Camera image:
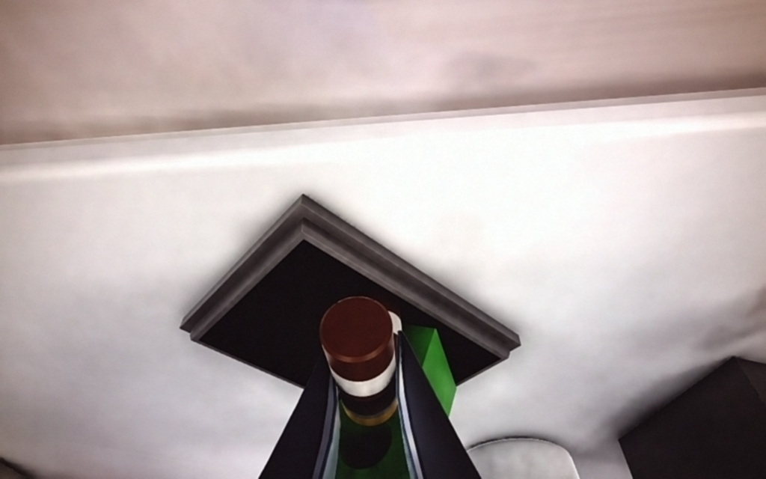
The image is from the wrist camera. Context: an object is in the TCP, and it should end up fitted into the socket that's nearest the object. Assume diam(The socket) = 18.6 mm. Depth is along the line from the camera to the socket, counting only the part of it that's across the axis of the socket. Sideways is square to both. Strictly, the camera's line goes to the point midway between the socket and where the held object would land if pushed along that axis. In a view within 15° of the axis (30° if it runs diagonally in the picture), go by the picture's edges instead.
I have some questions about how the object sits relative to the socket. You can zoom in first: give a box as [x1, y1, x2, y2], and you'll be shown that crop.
[190, 189, 480, 479]
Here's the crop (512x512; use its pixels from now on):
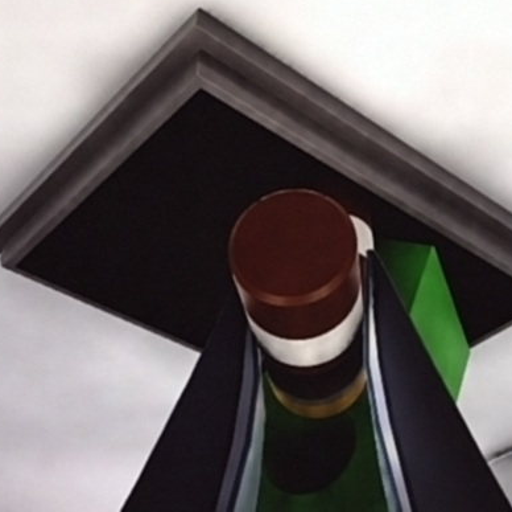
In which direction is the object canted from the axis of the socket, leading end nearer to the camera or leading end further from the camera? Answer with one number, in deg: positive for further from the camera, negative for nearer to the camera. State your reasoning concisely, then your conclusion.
Leading end at [318, 368]
30 mm back along its center line: [301, 286]
If it were straight, that would be at [254, 258]
The difference has a component of 43.3 px nearer to the camera
At about 5.61 px/mm, that's 43.3 / 5.61 = 7.7 mm
Its rear end leans asin(7.7 / 30) = 15° that way, so its leading end points further from the camera
=> 15
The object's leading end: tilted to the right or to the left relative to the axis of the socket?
left
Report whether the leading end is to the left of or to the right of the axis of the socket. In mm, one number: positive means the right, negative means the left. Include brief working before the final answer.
Leading end at [318, 368], socket at [306, 440]
Gap along the axis ≈ 23.1 mm
Pushed straight in, it lands at [356, 433]
Its miss has a component of 46.6 px to the right
Scale that way ≈ 5.71 px/mm
Offset = 46.6 / 5.71 = 8.2 mm
=> 8.2
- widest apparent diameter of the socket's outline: 108 px
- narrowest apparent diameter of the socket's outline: 91 px
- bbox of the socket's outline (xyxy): [257, 392, 355, 493]
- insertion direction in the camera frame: [0.28, 0.72, 0.64]
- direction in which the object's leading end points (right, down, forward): [0.06, 0.62, 0.78]
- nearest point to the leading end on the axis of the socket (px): [263, 377]
